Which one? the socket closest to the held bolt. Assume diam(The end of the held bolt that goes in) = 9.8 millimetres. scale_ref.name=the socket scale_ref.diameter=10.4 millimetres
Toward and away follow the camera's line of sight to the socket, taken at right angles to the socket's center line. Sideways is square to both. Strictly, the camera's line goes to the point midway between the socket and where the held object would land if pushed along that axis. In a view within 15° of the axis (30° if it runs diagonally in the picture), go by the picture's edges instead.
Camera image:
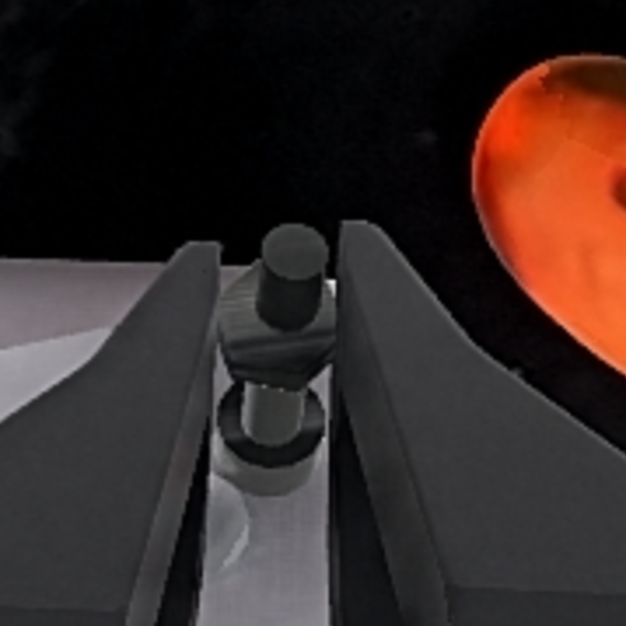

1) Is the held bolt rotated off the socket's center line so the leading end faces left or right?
right
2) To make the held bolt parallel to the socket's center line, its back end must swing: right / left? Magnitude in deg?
right, 11°
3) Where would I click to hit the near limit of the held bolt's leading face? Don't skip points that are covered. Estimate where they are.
(242, 496)
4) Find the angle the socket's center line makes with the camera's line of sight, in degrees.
27°
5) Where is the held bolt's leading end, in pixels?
(266, 452)
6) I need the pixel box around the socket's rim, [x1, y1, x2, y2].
[141, 469, 249, 573]
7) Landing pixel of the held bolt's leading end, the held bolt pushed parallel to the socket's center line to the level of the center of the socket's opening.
(235, 507)
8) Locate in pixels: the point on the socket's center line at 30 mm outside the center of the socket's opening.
(276, 374)
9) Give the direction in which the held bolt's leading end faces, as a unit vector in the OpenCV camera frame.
[-0.08, 0.66, 0.75]
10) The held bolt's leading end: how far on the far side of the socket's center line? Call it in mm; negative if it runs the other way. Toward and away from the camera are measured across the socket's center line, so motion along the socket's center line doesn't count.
3.2
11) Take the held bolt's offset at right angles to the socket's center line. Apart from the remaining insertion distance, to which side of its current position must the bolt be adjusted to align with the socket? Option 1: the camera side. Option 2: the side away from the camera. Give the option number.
1
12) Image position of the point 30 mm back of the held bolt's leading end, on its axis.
(291, 269)
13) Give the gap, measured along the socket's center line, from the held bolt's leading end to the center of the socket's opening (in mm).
12.0 mm
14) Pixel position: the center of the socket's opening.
(196, 520)
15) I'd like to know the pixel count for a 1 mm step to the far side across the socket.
9.9
